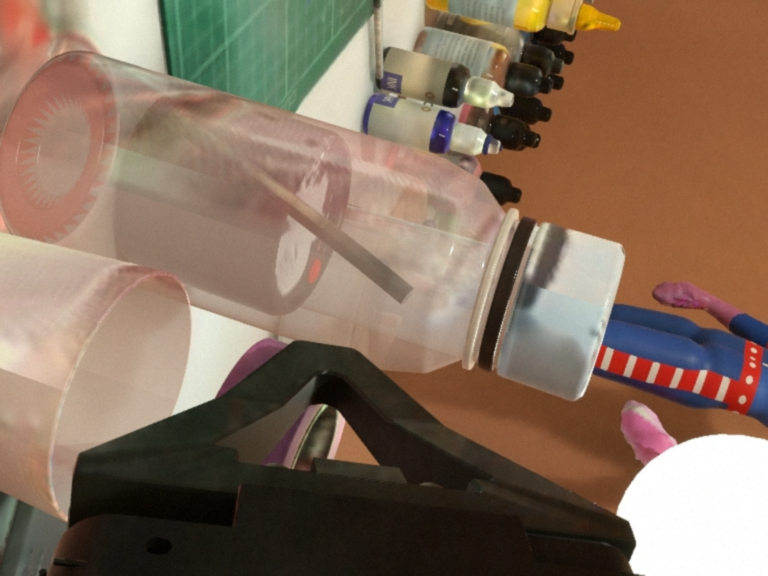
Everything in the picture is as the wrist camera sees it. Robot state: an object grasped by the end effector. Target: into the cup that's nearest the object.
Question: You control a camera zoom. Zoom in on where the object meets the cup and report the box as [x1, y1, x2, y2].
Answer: [0, 116, 460, 576]
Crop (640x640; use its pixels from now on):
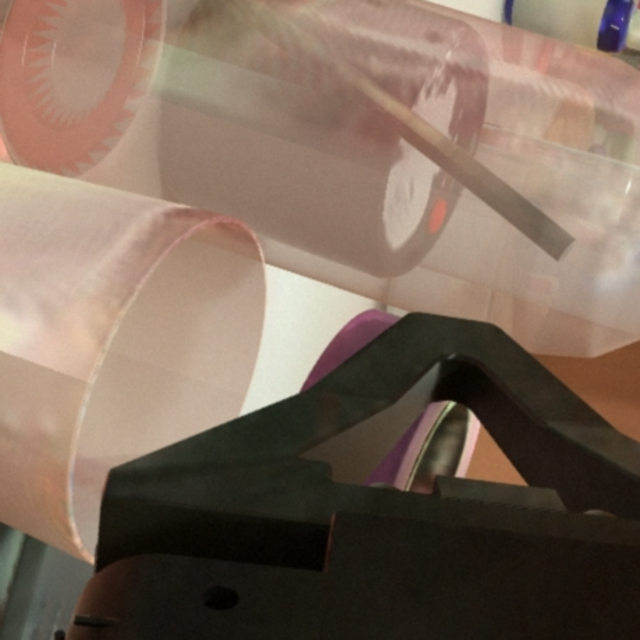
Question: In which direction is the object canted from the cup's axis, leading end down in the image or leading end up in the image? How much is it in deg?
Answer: 2° up
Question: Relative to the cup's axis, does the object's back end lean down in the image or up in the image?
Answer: down
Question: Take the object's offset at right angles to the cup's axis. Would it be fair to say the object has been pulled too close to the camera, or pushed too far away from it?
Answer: pushed
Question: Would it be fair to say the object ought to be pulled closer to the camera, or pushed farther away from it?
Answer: pulled
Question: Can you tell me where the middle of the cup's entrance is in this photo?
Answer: [179, 391]
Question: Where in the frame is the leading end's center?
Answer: [327, 443]
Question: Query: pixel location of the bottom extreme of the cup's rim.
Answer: [110, 564]
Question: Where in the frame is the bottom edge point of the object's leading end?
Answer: [271, 581]
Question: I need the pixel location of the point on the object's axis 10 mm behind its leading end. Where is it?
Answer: [388, 466]
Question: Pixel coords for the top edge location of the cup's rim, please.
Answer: [244, 227]
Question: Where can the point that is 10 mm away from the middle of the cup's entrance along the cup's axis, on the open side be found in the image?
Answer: [238, 411]
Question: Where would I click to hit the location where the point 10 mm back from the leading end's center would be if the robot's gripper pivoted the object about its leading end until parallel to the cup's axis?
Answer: [389, 464]
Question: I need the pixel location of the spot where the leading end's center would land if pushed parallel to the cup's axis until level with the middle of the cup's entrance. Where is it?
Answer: [184, 393]
